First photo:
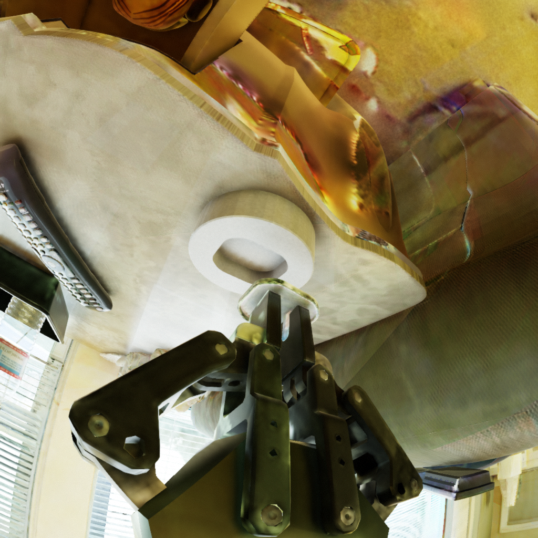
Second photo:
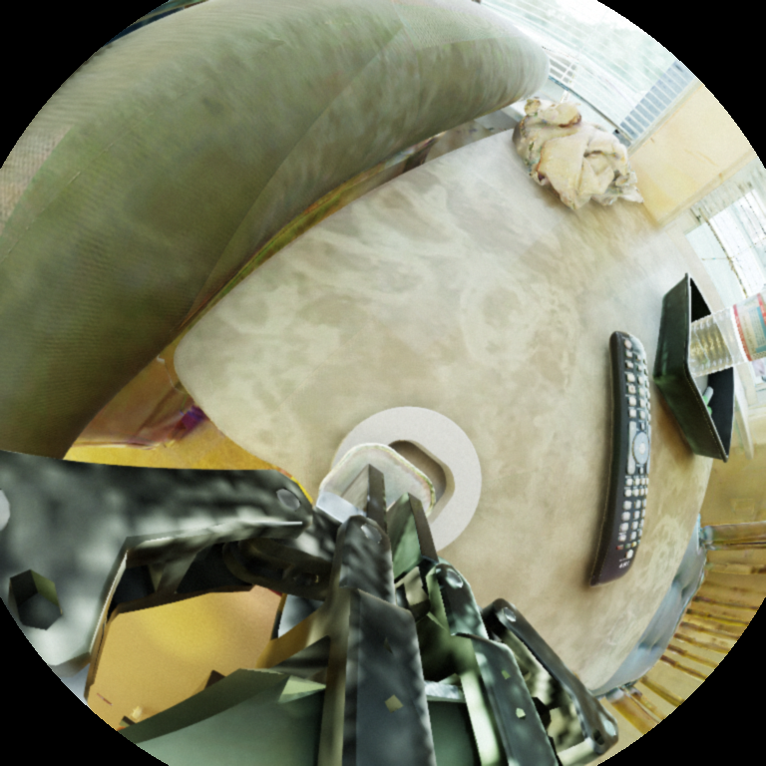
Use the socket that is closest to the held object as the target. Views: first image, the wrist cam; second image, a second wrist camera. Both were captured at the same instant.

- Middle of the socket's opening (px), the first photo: x=249, y=263
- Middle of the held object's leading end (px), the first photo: x=278, y=307
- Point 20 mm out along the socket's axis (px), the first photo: x=243, y=291
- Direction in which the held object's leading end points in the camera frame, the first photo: [0.10, -0.63, 0.77]
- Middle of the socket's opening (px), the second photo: x=410, y=486
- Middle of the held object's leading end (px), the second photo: x=377, y=497
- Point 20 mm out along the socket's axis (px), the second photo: x=423, y=492
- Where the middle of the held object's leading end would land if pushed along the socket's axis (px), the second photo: x=367, y=486
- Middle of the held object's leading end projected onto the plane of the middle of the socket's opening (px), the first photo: x=283, y=265
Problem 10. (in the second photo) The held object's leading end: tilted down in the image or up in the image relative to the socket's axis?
Up
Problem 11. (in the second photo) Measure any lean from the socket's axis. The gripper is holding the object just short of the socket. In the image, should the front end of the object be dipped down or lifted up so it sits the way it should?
down
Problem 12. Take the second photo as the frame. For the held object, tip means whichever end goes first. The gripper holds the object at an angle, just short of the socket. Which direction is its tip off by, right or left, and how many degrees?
Right, 3 degrees
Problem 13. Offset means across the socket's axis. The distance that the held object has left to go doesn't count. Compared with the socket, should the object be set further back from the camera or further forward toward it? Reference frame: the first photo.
Further back
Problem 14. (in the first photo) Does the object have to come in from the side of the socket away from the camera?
No
